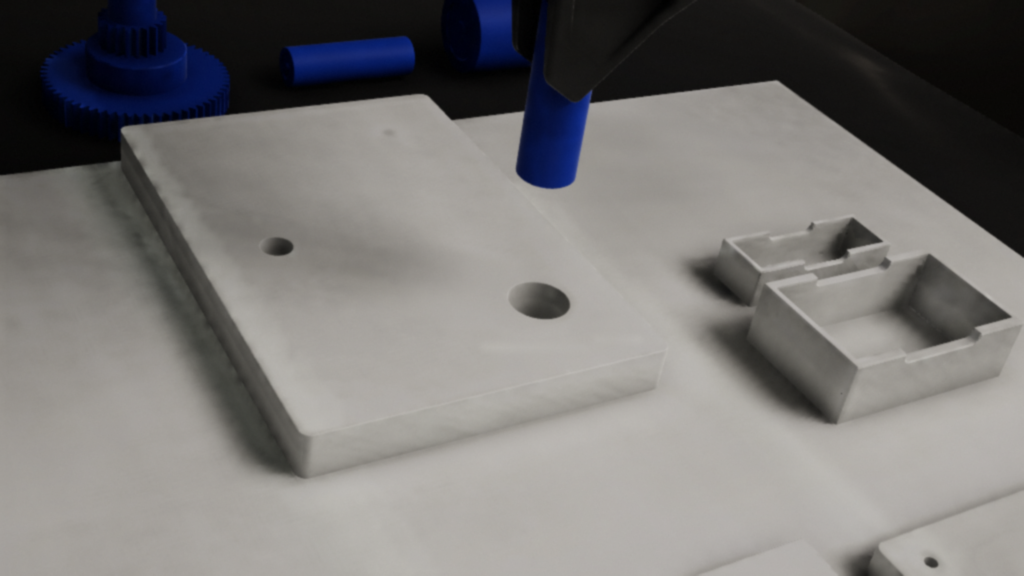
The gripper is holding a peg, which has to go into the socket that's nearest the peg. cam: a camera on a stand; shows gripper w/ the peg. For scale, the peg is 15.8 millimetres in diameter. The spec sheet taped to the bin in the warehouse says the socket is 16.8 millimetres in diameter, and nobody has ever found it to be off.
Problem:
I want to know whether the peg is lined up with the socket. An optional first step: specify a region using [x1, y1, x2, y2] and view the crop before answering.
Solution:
[360, 70, 690, 400]
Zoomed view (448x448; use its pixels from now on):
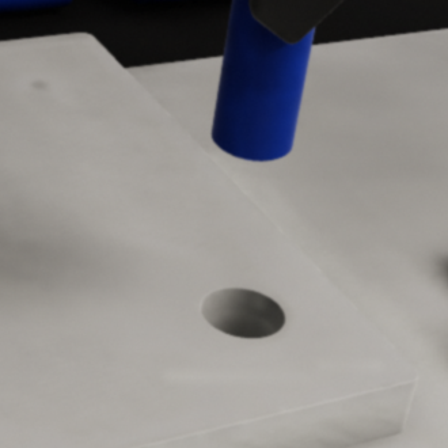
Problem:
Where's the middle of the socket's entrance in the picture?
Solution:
(242, 312)
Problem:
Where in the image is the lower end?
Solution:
(251, 140)
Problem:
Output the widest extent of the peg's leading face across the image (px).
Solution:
82 px
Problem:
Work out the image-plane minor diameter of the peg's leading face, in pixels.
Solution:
41 px
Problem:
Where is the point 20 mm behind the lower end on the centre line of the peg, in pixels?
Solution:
(267, 48)
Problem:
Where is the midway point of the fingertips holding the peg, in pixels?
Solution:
(249, 6)
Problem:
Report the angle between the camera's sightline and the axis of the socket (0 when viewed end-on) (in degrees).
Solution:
55°
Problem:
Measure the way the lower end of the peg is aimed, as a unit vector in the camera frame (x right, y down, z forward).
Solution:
[-0.13, 0.81, 0.58]
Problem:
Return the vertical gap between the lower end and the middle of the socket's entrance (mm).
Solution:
37 mm
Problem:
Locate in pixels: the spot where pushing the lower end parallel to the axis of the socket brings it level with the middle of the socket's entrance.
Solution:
(221, 299)
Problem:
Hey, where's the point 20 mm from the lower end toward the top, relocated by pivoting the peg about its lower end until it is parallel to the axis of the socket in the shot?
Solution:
(269, 47)
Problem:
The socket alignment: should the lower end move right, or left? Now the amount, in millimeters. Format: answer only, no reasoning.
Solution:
Right, 5 mm
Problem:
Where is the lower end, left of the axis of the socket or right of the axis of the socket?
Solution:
Left
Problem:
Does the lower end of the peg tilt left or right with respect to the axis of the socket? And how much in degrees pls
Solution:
Right, 1°
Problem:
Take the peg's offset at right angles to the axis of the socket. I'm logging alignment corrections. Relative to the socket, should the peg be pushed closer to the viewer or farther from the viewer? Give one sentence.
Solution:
It should be pushed closer to the viewer.
